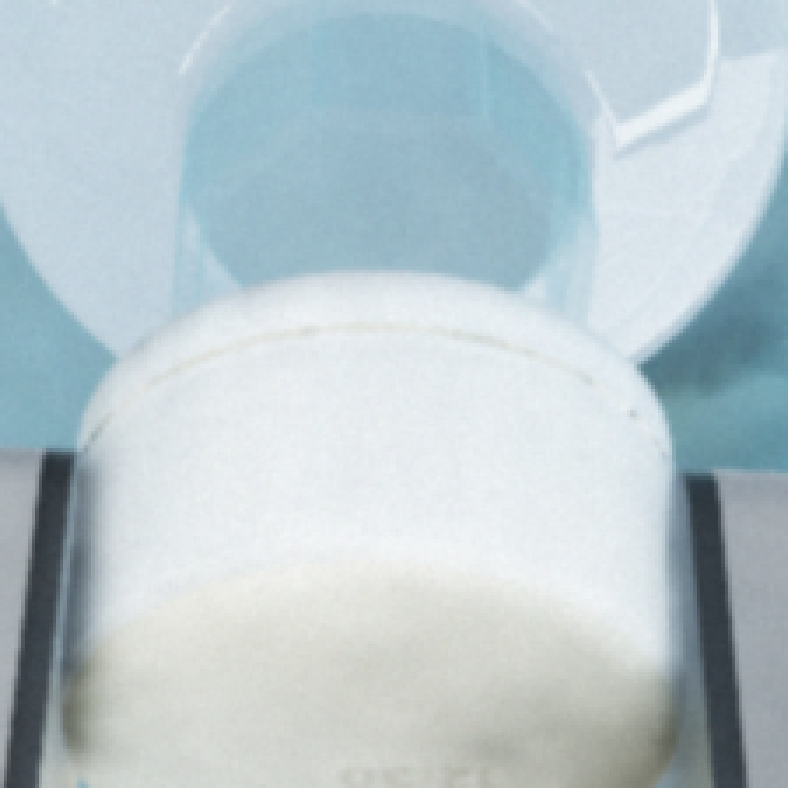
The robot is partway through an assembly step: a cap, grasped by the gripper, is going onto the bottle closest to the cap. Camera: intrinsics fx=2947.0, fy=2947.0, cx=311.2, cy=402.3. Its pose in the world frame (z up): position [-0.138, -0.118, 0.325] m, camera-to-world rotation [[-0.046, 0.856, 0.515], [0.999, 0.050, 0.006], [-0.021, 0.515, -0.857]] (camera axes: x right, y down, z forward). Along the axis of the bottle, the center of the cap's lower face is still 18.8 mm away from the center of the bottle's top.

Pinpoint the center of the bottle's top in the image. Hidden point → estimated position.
(380, 299)

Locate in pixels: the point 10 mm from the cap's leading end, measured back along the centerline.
(372, 615)

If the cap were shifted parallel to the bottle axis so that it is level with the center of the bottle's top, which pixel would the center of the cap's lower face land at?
(374, 289)

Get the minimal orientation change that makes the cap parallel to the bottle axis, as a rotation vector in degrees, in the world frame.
[1, -21, 0]

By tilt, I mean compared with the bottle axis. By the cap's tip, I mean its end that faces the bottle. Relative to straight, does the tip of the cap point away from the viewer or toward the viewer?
toward

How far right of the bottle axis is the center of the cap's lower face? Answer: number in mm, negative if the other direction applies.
-0.4

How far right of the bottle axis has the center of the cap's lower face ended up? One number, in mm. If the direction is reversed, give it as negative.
-0.4

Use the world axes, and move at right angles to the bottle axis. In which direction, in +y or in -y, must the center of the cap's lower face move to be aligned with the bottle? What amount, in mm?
0.4 mm +y

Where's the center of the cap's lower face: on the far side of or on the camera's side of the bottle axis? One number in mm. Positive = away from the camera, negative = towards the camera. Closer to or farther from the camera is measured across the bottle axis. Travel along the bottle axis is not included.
-0.7

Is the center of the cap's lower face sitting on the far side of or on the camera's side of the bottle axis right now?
Camera's side
